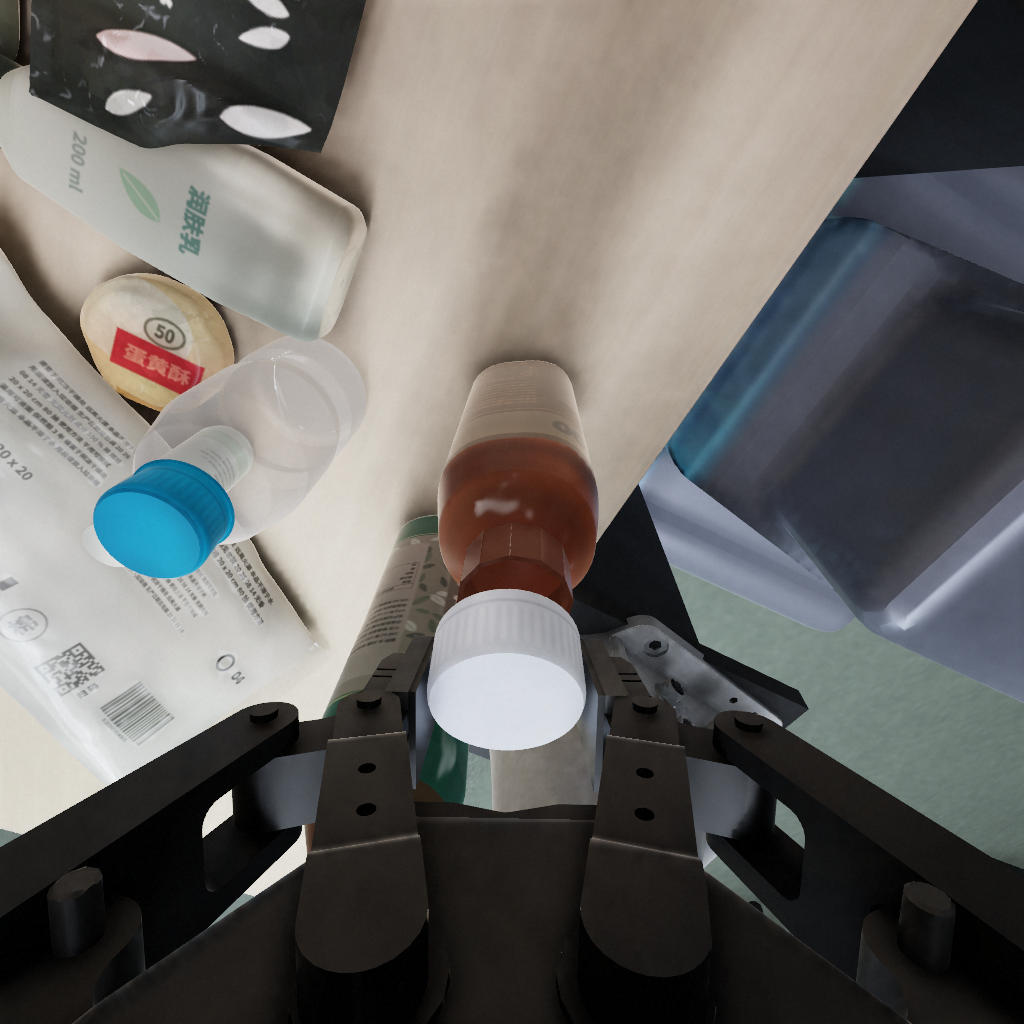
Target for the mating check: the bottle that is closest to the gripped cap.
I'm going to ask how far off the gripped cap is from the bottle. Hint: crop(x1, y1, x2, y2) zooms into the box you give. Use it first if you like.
crop(330, 440, 610, 720)
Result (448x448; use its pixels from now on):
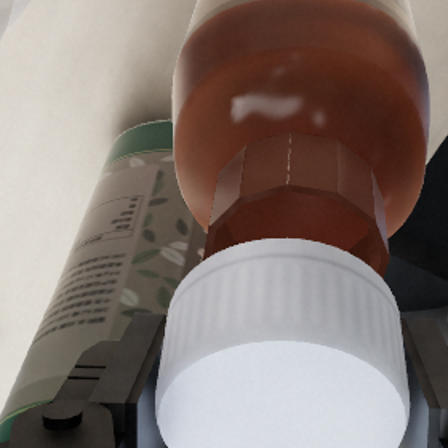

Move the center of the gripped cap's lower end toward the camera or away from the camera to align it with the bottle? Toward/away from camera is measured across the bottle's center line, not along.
Toward

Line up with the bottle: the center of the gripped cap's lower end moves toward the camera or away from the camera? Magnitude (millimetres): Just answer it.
Toward, 3.9 mm

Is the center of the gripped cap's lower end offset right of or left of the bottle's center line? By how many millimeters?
Left, 1.4 mm

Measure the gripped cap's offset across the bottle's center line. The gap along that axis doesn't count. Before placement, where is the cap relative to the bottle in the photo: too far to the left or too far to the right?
It's too far to the left.

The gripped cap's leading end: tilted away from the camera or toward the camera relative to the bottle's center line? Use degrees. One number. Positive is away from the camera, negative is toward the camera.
-4

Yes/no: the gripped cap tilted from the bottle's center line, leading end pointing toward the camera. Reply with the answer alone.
Yes
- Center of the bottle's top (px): [294, 262]
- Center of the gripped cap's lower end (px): [283, 319]
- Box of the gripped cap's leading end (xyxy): [169, 233, 397, 393]
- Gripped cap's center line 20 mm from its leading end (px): [282, 420]
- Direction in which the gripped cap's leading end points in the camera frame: [0.01, -0.56, 0.83]
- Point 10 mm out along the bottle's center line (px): [293, 300]
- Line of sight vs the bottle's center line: 39 deg
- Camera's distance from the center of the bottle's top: 15.6 cm
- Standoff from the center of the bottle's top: 10.3 mm
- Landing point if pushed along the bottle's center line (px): [286, 278]
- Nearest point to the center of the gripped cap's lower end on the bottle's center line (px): [293, 301]
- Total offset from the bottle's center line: 4.2 mm
